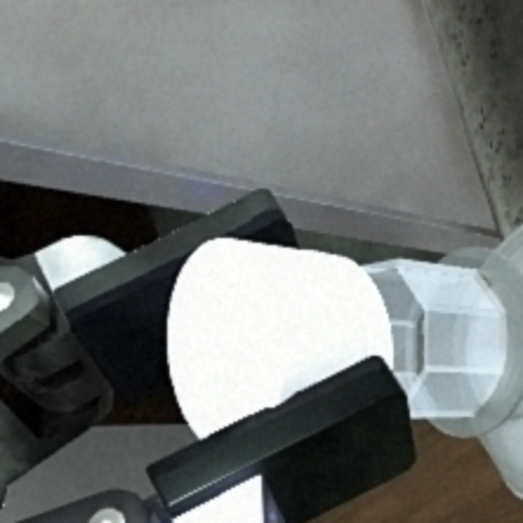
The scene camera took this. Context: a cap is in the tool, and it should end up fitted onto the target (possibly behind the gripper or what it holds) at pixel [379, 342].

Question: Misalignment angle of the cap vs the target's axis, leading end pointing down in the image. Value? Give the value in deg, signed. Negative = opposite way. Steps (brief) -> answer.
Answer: Leading end at (329, 360)
20 mm back along its center line: (222, 352)
If it were straight, that would be at (220, 355)
The difference has a component of 3.6 px up in the image
At about 7.18 px/mm, that's 3.6 / 7.18 = 0.5 mm
Its back end leans asin(0.5 / 20) = 1° that way, so its leading end points down in the image
Final answer: 1

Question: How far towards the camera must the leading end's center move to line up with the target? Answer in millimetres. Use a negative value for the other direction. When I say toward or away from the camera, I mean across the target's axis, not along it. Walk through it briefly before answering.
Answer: Leading end at (329, 360), target at (379, 342)
Gap along the axis ≈ 8.7 mm
Pushed straight on, it lands at (370, 362)
Its miss has a component of 8.7 px farther from the camera
Scale that way ≈ 3.73 px/mm
Offset = 8.7 / 3.73 = 2.3 mm
Final answer: 2.3
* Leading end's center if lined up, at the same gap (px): (338, 339)
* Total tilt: 3°
